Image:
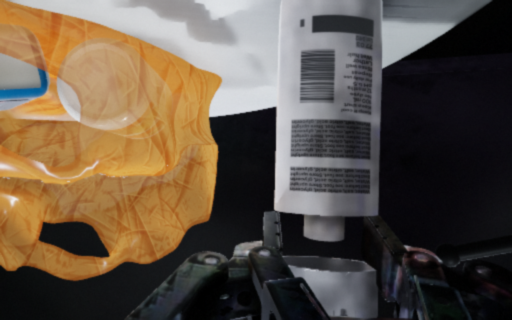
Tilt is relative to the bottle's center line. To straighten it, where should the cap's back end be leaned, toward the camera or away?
It should be leaned away from the camera.

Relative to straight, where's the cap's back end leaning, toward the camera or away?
It's leaning toward the camera.

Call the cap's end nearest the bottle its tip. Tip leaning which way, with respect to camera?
Away from the camera.
